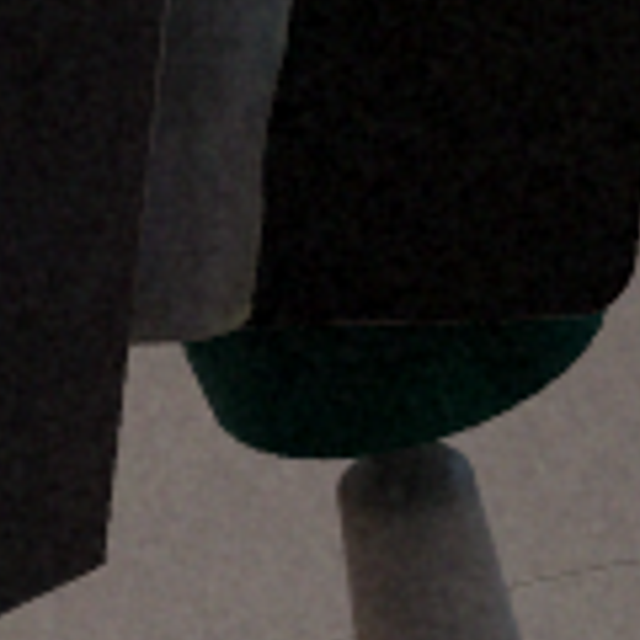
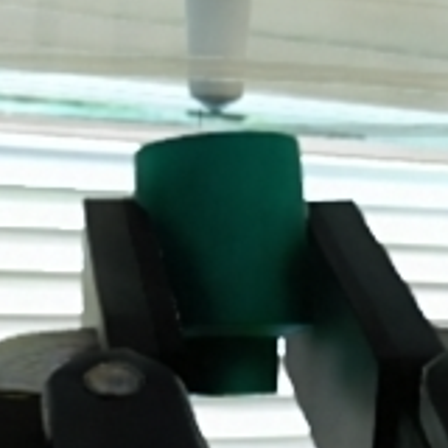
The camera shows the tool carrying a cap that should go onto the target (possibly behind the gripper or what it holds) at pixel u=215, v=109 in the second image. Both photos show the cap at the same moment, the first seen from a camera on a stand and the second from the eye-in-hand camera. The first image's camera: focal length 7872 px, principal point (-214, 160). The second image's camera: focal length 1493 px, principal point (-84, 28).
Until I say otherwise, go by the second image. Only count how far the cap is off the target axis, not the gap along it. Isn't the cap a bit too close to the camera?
No
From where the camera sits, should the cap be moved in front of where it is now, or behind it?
in front
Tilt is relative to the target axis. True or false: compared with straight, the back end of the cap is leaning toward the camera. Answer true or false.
true
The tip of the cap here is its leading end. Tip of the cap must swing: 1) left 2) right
2
